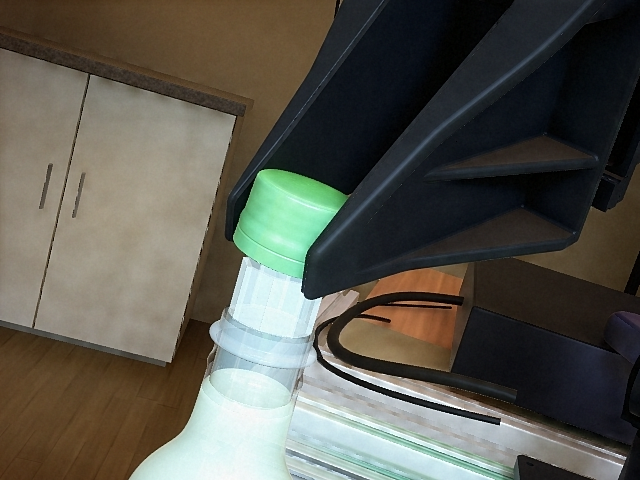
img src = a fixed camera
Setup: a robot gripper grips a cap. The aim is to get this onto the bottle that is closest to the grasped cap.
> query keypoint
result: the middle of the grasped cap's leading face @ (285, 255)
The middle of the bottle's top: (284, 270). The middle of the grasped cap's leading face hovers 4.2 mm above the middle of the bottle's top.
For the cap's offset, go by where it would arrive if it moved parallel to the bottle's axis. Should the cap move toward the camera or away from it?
away
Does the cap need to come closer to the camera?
No.
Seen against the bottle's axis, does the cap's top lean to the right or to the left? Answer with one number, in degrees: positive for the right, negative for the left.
5
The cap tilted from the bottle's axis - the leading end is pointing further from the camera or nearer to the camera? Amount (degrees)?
6 degrees further
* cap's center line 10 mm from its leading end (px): (300, 216)
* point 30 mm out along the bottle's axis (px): (319, 147)
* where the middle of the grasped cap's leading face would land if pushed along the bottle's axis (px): (280, 272)
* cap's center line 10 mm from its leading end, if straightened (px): (297, 214)
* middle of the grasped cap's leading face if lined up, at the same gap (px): (289, 253)
